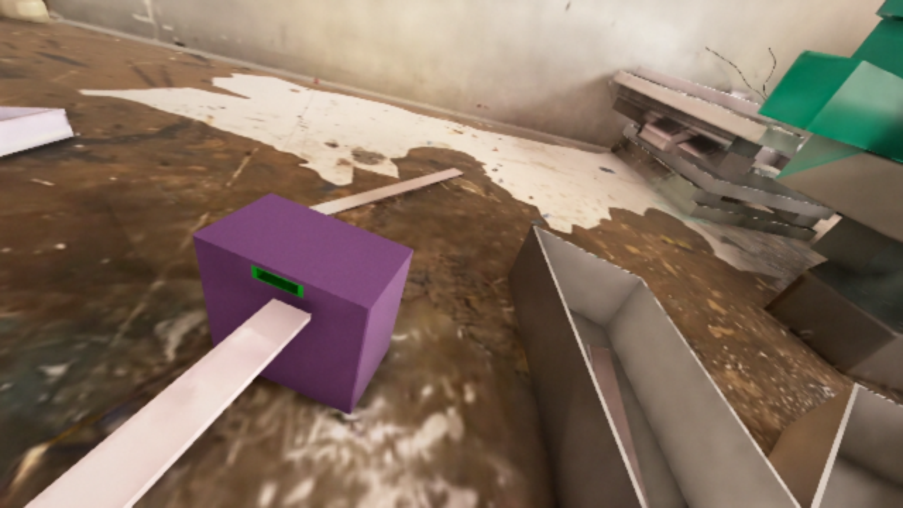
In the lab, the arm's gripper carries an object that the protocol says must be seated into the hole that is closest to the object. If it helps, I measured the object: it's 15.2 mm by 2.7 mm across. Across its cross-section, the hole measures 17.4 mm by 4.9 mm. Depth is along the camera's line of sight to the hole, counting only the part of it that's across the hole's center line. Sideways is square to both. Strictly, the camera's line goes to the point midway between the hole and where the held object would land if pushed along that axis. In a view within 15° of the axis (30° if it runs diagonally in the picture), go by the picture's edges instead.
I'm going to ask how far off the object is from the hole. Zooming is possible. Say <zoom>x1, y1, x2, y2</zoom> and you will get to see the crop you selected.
<zoom>130, 258, 380, 508</zoom>
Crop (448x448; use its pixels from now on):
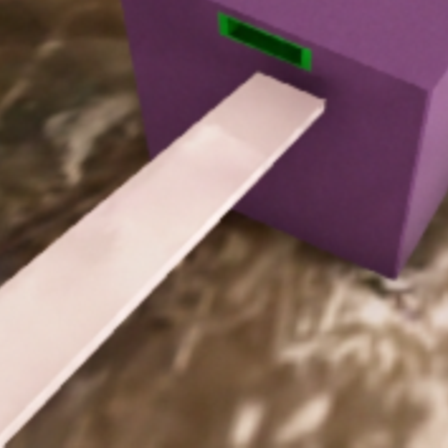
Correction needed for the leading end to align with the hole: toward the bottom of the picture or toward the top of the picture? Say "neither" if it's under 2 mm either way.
Up
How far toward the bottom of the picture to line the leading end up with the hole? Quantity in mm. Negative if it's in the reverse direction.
-11
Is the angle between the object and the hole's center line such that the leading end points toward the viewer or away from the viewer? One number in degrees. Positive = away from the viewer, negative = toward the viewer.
2
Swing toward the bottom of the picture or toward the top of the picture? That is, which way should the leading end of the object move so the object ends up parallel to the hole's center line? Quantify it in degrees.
1 deg up
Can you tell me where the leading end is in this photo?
(291, 91)
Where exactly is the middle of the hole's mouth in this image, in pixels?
(264, 42)
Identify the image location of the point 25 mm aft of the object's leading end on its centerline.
(197, 178)
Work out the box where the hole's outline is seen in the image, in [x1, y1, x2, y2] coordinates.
[227, 17, 302, 66]
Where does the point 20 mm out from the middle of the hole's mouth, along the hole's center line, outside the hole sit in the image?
(190, 104)
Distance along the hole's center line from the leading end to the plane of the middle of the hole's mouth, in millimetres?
5 mm
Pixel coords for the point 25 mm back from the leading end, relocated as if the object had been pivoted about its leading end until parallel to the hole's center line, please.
(197, 183)
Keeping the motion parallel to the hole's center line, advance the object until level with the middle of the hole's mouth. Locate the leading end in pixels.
(306, 75)
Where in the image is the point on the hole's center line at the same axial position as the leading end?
(247, 56)
